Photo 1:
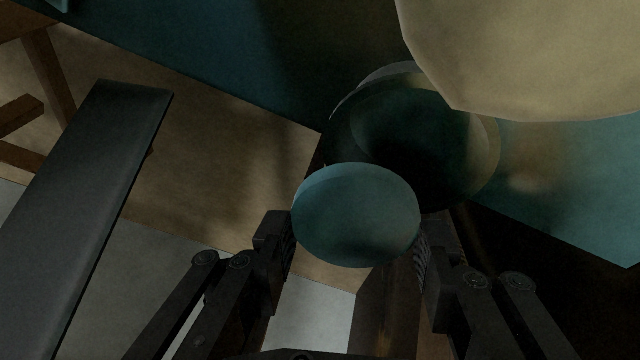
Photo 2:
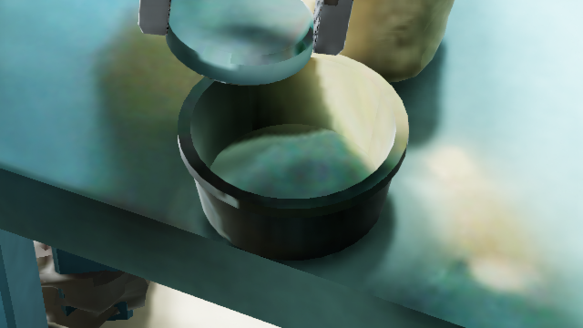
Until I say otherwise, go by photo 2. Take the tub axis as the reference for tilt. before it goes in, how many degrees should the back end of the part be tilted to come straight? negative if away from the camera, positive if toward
+4°
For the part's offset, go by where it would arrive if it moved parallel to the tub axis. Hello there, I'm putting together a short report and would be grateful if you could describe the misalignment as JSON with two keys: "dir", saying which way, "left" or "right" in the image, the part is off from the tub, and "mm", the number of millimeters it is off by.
{"dir": "left", "mm": 16}
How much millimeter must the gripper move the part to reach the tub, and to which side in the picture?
16 mm to the right
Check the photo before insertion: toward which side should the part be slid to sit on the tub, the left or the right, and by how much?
The right, 16 mm
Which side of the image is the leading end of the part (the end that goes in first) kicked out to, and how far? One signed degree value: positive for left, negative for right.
8°
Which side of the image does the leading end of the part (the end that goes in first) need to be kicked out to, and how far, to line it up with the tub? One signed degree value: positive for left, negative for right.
-8°
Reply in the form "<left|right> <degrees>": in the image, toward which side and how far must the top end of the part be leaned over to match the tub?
left 8
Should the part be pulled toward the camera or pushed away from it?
pulled
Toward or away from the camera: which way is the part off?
Away from the camera
